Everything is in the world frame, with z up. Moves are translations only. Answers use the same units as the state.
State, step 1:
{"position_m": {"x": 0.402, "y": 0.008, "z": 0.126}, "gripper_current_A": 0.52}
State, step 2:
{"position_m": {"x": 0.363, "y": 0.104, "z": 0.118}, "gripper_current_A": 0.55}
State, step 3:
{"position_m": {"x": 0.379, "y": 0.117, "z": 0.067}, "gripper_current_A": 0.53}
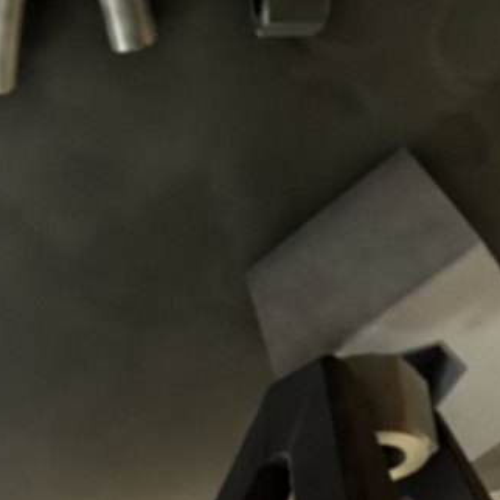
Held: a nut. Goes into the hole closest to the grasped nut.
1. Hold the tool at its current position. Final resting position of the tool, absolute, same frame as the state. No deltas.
{"x": 0.379, "y": 0.117, "z": 0.067}
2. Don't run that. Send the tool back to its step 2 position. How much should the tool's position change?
{"x": -0.016, "y": -0.013, "z": 0.051}
